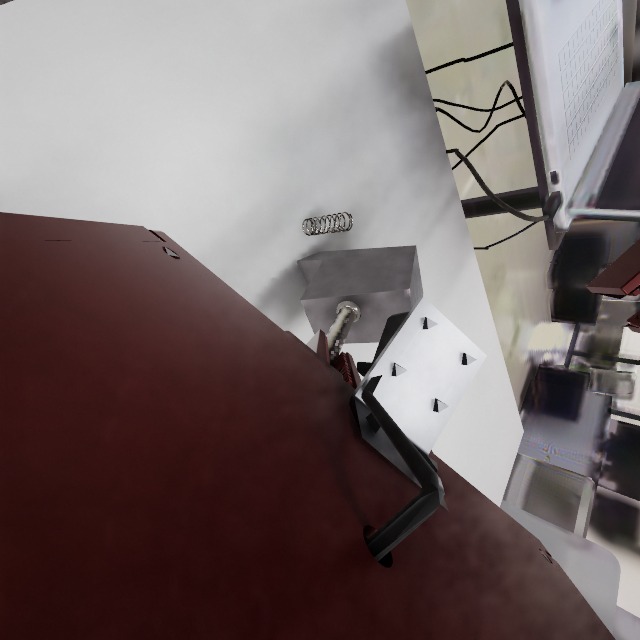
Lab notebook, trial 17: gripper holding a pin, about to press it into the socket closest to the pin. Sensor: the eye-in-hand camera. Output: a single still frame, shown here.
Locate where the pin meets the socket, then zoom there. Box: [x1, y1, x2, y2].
[300, 250, 410, 360]
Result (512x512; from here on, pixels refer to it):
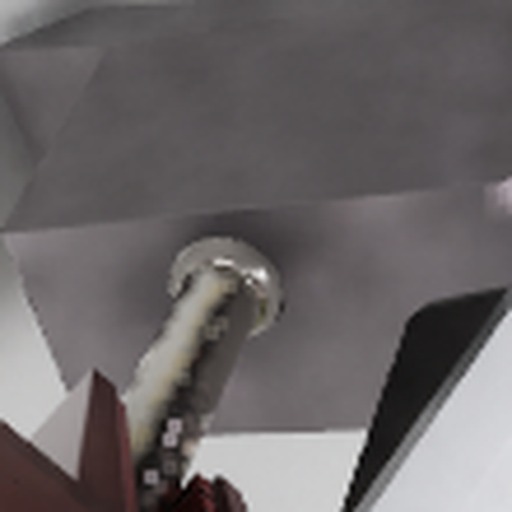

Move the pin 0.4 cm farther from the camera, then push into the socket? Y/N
No. Tilt the pin's back end 4 degrees right, pivoting on its leading end. Then make that move, and slide it straight in.
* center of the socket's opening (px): (226, 290)
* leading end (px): (229, 282)
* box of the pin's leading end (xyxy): [175, 235, 283, 327]
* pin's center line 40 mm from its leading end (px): (140, 463)
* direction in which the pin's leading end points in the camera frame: [0.35, -0.60, 0.72]
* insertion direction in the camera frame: [0.29, -0.62, 0.73]
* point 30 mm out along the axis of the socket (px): (176, 423)
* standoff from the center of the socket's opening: 0.3 cm
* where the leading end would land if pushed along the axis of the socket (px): (233, 270)
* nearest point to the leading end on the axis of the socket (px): (221, 302)
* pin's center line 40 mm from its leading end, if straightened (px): (158, 470)
